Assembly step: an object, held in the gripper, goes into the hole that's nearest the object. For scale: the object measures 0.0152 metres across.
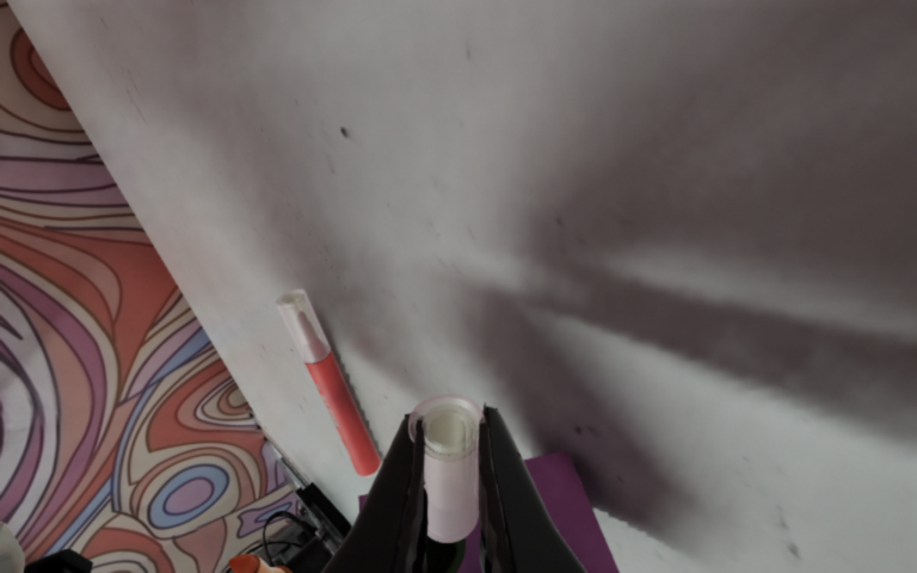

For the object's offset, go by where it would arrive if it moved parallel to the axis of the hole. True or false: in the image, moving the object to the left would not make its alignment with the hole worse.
True

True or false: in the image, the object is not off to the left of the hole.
True

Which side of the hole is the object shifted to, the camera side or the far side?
The far side, 4 mm.

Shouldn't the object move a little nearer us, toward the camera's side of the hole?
Yes

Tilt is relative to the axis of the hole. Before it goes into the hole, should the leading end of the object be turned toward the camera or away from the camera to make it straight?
away
